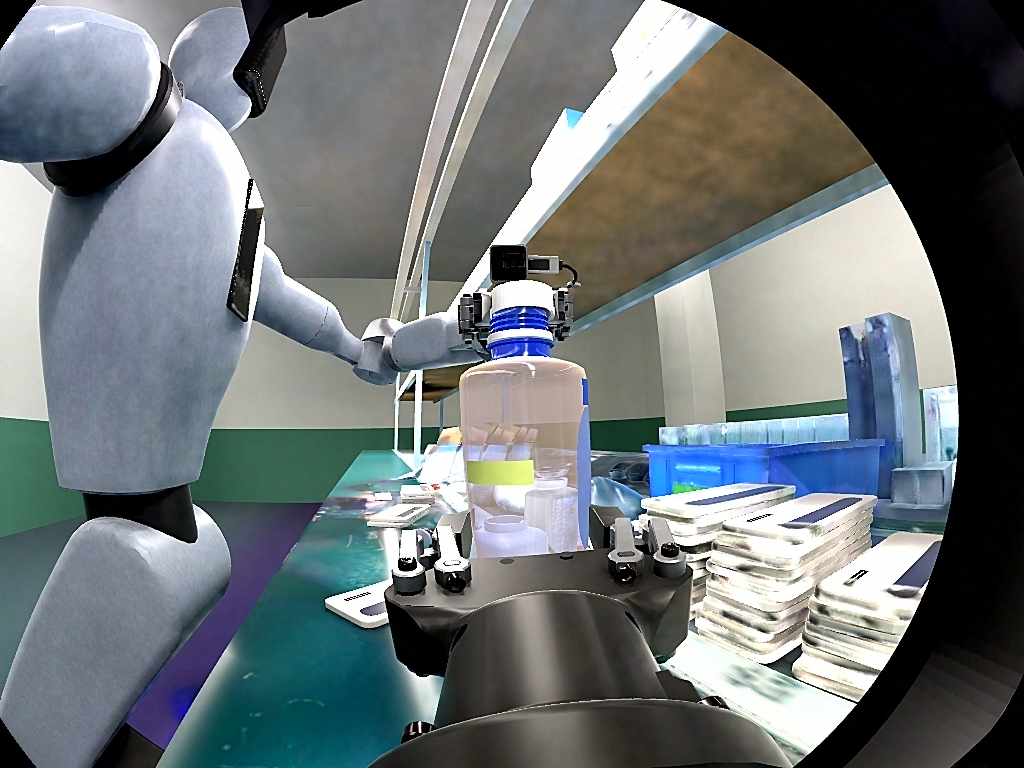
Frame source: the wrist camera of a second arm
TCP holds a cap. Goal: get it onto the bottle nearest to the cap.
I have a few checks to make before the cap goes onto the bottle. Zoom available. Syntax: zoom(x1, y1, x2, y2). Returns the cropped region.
zoom(450, 240, 560, 350)
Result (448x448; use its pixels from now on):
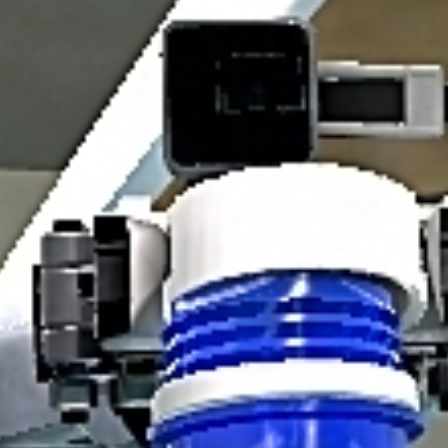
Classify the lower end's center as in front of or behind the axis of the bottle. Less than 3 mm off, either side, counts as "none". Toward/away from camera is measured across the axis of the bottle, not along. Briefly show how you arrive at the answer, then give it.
Lower end at (296, 314), bottle at (279, 305)
Gap along the axis ≈ 2.0 mm
Pushed straight on, it lands at (296, 328)
Its miss has a component of 23.2 px away from the viewer
Scale that way ≈ 1.91 px/mm
Offset = 23.2 / 1.91 = 12.1 mm
Answer: behind
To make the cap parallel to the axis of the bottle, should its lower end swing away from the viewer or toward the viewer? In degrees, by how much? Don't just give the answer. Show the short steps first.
Lower end at (296, 314)
10 mm back along its center line: (292, 248)
If it were straight, that would be at (292, 246)
The difference has a component of 1.5 px away from the viewer
At about 2.11 px/mm, that's 1.5 / 2.11 = 0.7 mm
Its top leans asin(0.7 / 10) = 4° that way, so its lower end points toward the viewer
Answer: 4 degrees away
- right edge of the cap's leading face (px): (427, 308)
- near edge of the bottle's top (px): (277, 273)
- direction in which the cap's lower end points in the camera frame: [0.04, 0.98, -0.18]
